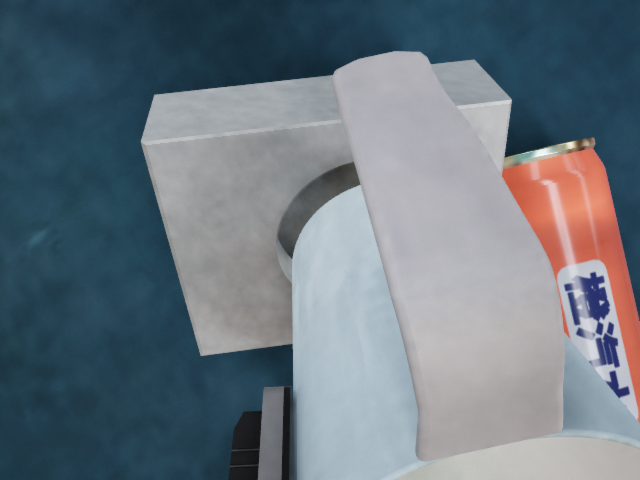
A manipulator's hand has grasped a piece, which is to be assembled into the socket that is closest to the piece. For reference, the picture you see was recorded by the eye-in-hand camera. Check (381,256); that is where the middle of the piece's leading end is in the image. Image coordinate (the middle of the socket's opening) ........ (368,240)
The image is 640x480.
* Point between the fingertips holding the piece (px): (301,431)
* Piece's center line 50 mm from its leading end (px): (420,362)
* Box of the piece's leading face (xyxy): [292, 177, 468, 322]
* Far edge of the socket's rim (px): (388,303)
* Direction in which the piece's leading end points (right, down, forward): [-0.13, -0.57, 0.81]
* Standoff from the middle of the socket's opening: 0.98 cm
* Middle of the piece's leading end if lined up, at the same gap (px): (373,257)
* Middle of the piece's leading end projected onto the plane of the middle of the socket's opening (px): (376,239)
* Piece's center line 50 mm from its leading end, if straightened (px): (417,365)
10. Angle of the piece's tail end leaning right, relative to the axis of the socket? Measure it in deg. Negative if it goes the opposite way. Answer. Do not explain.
1
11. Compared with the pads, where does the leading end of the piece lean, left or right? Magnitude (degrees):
Left, 5°
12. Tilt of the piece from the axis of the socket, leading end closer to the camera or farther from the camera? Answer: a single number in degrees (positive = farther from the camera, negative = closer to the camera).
1
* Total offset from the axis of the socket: 0.29 cm
